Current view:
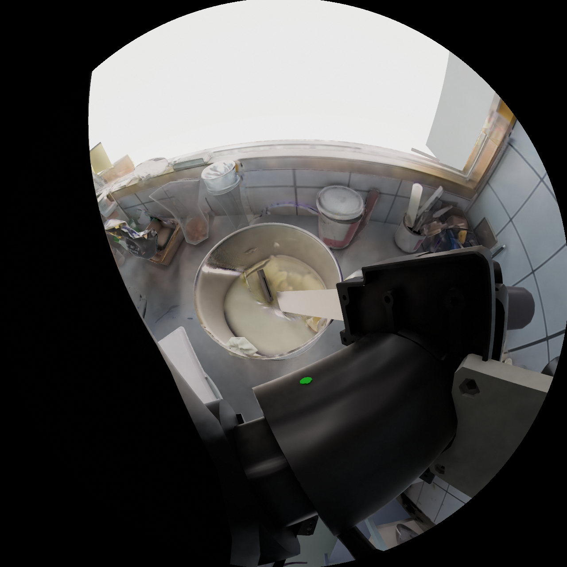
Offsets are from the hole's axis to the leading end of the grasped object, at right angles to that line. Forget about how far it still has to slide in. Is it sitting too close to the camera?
No

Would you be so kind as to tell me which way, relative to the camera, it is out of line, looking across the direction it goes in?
Away from the camera

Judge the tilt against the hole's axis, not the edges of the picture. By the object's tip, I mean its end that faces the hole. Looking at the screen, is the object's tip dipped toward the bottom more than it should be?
No

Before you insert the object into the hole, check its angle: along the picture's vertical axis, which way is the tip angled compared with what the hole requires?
Up

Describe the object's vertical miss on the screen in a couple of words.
Too far down

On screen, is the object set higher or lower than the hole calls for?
lower

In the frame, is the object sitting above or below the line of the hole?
Below
